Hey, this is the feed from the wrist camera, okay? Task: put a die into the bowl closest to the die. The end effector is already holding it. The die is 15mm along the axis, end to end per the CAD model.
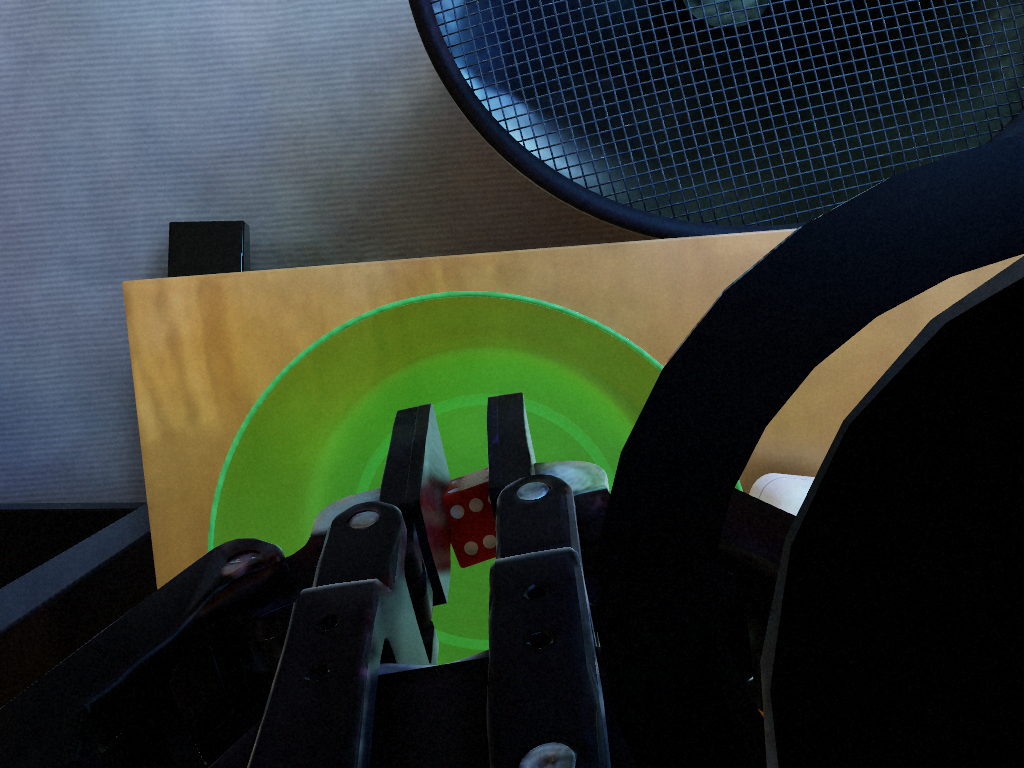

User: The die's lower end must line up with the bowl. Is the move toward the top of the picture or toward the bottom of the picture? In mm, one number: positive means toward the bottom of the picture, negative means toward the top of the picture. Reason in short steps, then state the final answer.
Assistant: Leading end at (486, 503), bowl at (478, 567)
Gap along the axis ≈ 11.1 mm
Pushed straight in, it lands at (488, 491)
Its miss has a component of 75.7 px toward the top of the picture
Scale that way ≈ 4.51 px/mm
Offset = 75.7 / 4.51 = 16.8 mm
Answer: 16.8
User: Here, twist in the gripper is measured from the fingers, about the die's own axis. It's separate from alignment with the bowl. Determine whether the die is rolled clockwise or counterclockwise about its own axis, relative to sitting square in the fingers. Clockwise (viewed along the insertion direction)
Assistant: Counterclockwise
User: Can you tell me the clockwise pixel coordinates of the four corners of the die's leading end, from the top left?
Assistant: (441, 482), (507, 459), (532, 524), (465, 547)
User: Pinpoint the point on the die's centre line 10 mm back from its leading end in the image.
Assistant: (484, 517)
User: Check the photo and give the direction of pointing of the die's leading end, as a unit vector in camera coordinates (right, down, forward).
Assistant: [0.02, -0.14, 0.99]
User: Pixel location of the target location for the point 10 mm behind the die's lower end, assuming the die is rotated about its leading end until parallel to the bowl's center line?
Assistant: (484, 515)
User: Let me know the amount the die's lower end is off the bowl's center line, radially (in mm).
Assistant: 16.9 mm
